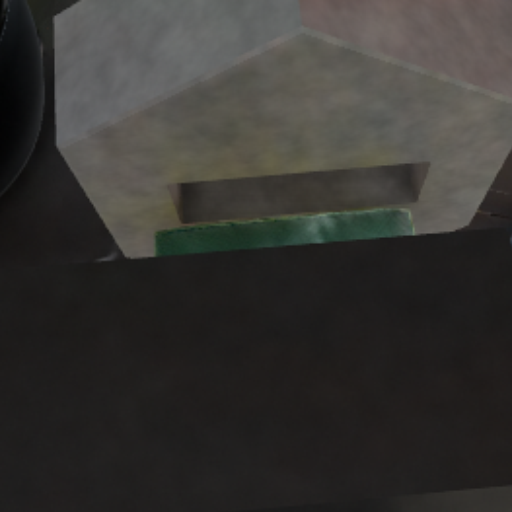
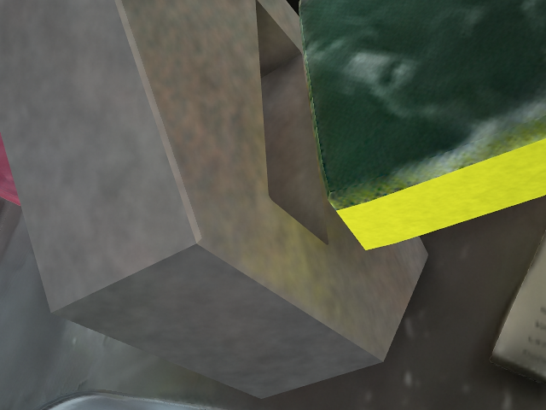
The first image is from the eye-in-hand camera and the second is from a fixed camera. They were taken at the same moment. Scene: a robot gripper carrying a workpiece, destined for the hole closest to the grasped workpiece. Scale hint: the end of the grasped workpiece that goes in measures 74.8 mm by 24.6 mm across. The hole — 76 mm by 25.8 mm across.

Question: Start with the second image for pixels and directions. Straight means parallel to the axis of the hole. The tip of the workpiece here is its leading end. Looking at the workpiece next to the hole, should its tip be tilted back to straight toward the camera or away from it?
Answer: Its tip should be tilted back away from the camera.
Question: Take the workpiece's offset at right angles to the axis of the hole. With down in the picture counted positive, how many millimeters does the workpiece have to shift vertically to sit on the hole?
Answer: -5.7 mm
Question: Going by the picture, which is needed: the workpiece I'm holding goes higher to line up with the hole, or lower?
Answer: higher
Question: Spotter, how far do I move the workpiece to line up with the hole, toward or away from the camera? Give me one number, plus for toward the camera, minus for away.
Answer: -3.4 mm
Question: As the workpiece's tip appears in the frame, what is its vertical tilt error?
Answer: Tip tilted up
